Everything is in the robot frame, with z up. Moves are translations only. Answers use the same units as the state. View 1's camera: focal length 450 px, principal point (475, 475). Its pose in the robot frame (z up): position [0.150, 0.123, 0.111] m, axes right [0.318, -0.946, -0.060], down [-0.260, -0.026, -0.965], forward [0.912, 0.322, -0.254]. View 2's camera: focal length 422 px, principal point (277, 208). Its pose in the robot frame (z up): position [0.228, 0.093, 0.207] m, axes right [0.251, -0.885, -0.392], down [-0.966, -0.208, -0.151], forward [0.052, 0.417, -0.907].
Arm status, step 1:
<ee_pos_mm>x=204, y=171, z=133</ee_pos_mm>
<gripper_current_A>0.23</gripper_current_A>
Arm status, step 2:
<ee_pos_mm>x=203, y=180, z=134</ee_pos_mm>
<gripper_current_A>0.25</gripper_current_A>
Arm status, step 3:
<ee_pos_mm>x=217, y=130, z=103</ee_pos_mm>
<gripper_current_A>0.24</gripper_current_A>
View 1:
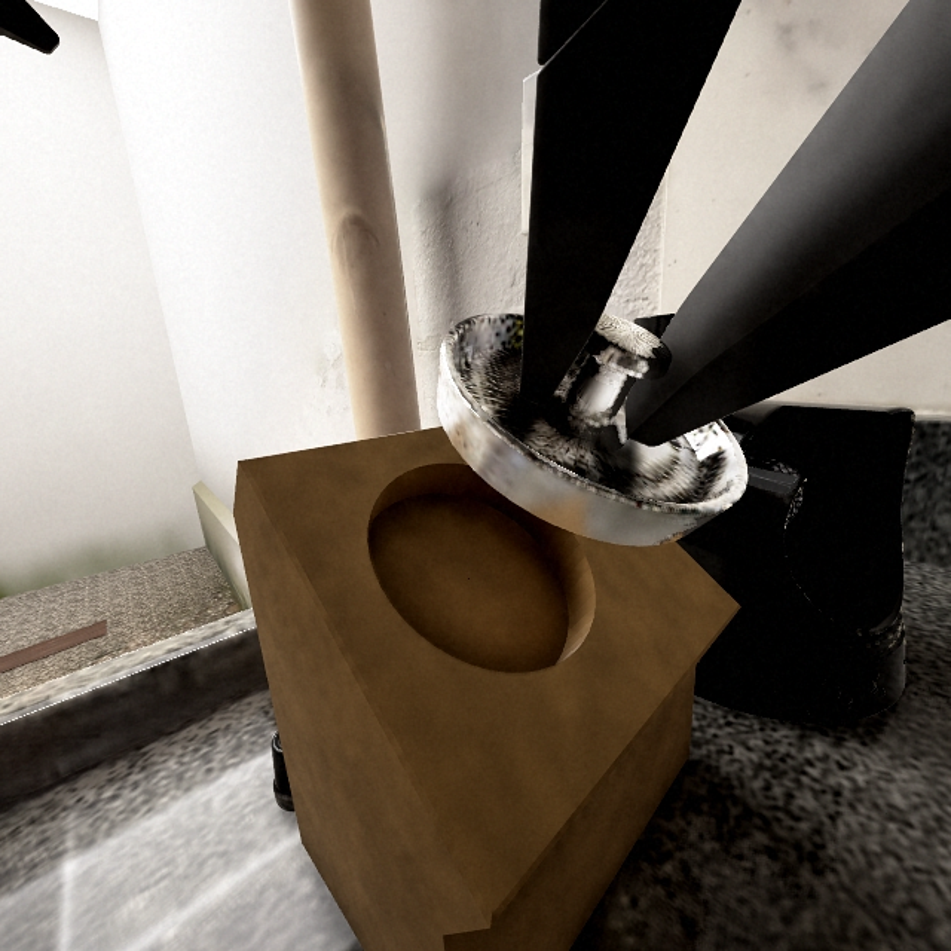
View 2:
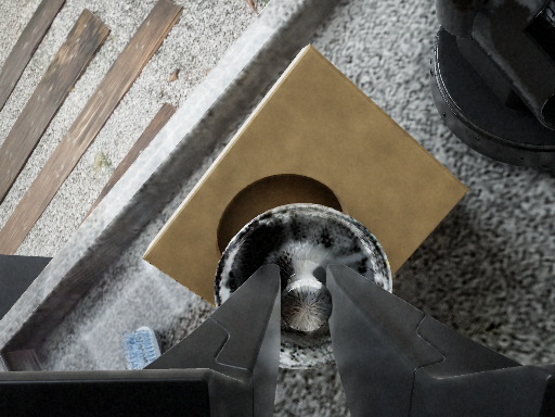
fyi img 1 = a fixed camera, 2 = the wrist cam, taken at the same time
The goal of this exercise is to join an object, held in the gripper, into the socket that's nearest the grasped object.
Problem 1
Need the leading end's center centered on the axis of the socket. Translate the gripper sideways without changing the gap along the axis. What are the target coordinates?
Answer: x=217, y=130, z=103
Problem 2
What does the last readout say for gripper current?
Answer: 0.24 A
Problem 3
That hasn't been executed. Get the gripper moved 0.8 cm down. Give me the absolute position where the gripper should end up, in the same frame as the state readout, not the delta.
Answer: x=217, y=130, z=95
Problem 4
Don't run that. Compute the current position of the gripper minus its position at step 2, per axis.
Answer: x=14, y=-50, z=-31
